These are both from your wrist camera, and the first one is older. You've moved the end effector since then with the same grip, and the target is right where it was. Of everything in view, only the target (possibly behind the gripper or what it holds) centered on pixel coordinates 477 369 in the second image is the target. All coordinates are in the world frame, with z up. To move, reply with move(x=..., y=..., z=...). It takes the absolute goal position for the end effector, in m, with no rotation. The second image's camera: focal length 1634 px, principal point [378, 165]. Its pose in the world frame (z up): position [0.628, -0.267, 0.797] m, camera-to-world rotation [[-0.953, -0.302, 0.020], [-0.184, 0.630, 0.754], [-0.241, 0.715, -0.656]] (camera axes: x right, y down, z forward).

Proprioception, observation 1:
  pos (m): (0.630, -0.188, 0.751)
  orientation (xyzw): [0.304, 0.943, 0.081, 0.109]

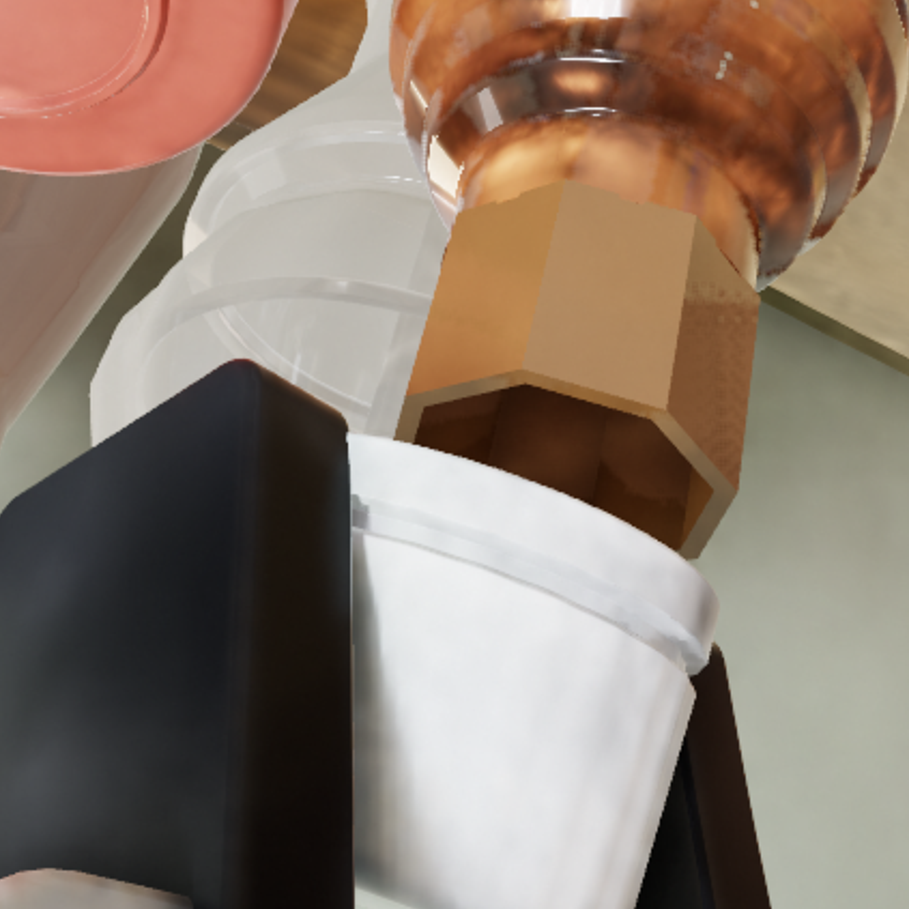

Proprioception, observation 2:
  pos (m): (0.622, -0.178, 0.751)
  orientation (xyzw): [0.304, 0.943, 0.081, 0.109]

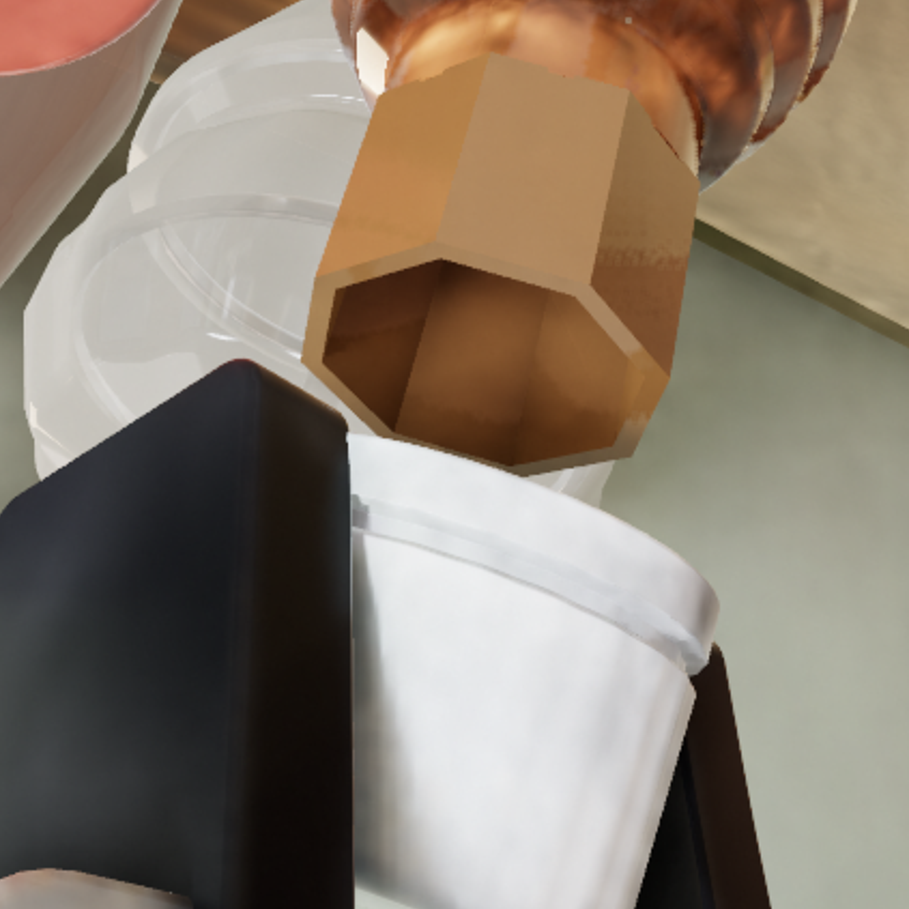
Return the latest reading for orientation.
[0.304, 0.943, 0.081, 0.109]
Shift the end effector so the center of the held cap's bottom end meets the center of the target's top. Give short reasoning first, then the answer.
Now at (0.622, -0.178, 0.751)
Move by (0.001, 0.002, -0.012)
x: 0.622 + 0.001 = 0.623
y: -0.178 + 0.002 = -0.176
z: 0.751 - 0.012 = 0.739
So: move(x=0.623, y=-0.176, z=0.739)
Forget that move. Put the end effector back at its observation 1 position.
move(x=0.630, y=-0.188, z=0.751)
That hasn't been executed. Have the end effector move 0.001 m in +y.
move(x=0.622, y=-0.177, z=0.751)
